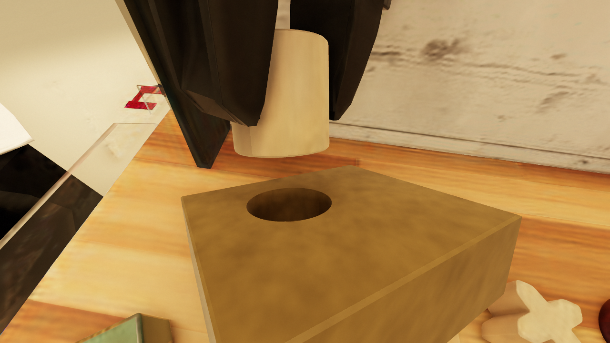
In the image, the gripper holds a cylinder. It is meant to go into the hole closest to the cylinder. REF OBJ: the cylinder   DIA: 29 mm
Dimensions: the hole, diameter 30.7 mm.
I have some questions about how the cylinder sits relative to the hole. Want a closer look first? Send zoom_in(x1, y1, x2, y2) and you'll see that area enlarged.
zoom_in(110, 0, 450, 340)
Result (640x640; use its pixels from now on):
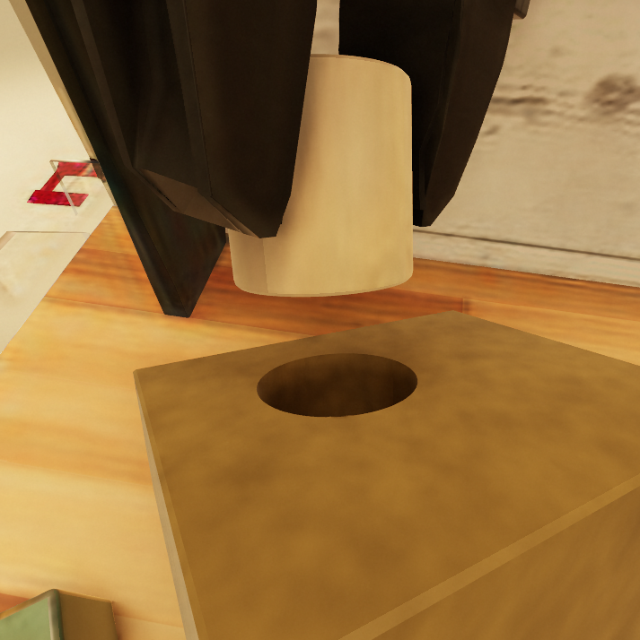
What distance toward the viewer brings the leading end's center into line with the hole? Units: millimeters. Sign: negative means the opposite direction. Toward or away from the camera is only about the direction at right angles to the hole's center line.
-7
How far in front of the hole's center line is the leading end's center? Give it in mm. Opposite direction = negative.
7
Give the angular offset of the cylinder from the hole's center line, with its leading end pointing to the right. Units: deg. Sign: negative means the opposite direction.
1
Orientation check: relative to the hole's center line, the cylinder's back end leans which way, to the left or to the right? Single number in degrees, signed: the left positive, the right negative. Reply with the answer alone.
1
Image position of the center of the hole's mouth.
[337, 379]
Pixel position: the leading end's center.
[325, 280]
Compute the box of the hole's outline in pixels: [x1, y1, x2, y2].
[256, 353, 417, 417]
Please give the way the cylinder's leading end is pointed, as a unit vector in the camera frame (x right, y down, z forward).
[0.04, 0.96, 0.26]
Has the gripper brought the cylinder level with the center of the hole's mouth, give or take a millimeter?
No
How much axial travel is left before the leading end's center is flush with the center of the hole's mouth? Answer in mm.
21 mm
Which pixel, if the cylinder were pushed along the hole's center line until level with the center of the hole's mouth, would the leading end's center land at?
[331, 395]
